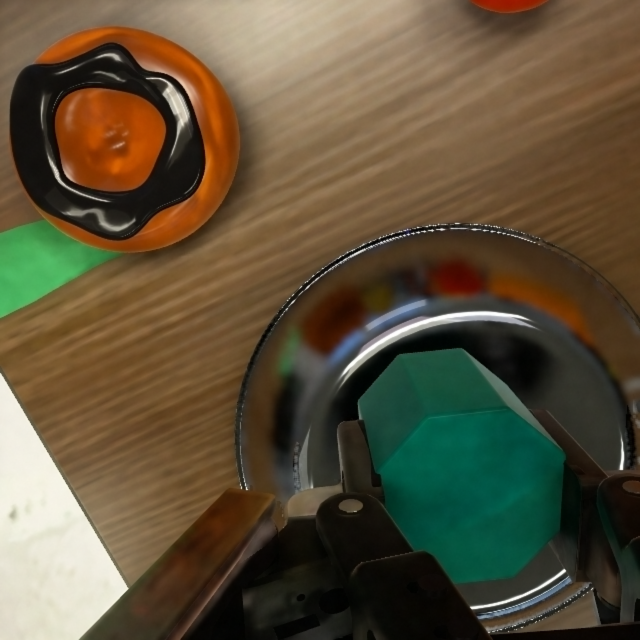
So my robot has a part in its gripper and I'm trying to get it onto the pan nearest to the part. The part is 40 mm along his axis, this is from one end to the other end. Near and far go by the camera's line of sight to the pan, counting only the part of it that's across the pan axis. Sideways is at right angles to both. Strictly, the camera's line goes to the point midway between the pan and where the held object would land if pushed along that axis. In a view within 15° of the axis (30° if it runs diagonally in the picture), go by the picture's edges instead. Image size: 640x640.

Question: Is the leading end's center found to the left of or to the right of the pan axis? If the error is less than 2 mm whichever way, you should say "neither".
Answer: neither
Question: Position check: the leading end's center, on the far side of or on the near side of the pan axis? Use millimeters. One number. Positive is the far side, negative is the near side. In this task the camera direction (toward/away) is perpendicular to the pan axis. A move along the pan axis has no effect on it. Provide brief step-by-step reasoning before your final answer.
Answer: Leading end at [433, 421], pan at [462, 475]
Gap along the axis ≈ 17.5 mm
Pushed straight on, it lands at [425, 400]
Its miss has a component of 83.6 px to the near side
Scale that way ≈ 3.42 px/mm
Offset = 83.6 / 3.42 = 24.4 mm
Answer: -24.4
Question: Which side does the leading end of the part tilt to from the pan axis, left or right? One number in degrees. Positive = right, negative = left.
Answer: -1
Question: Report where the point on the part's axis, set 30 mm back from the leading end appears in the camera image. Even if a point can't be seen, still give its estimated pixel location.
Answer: [461, 476]
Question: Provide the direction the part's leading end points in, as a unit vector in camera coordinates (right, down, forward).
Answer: [-0.03, -0.25, 0.97]
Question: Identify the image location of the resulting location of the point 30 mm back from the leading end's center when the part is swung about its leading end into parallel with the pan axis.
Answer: [453, 467]
